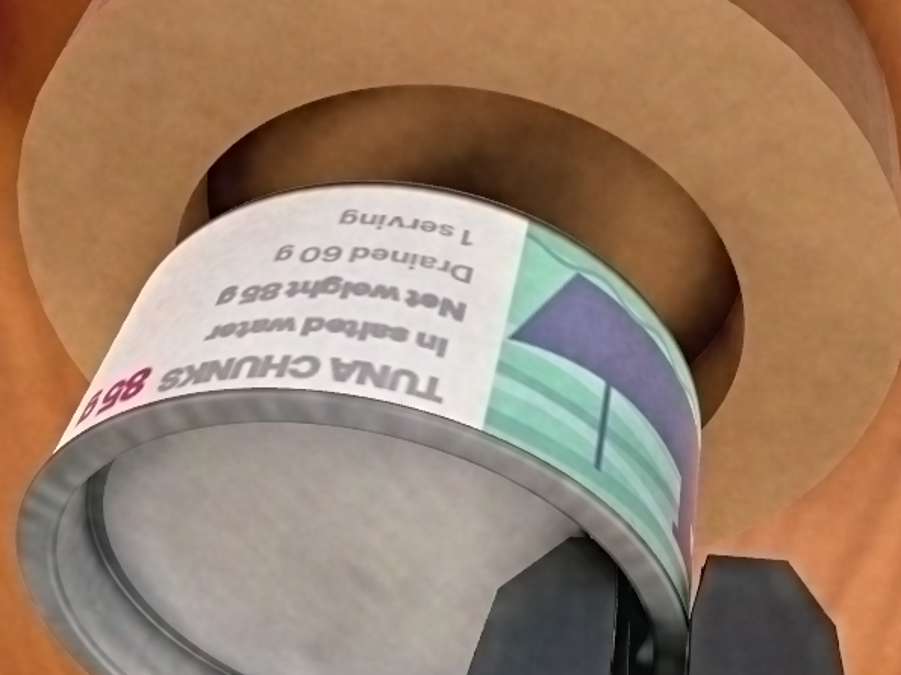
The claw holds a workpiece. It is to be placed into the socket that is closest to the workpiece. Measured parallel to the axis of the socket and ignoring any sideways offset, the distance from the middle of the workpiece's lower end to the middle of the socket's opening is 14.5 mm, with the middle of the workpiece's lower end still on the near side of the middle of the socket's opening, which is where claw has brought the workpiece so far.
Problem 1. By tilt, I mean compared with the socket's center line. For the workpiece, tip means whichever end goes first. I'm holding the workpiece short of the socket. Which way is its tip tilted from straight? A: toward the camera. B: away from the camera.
B

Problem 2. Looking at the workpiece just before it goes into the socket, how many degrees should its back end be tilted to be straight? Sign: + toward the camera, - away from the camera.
-2°

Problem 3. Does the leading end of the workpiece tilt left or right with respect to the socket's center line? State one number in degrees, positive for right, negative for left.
+2

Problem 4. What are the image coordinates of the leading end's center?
(414, 413)

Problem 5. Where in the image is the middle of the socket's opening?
(457, 326)

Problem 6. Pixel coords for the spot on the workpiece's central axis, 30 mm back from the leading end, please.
(356, 624)

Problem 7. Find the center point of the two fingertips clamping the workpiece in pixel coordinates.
(660, 595)

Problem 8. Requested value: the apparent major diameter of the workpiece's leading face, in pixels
578 px

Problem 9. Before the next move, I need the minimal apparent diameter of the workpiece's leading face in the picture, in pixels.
396 px

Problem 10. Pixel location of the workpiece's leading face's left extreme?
(133, 343)

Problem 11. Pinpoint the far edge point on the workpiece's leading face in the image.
(379, 578)

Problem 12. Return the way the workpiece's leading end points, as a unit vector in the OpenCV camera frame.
[0.14, -0.73, 0.67]
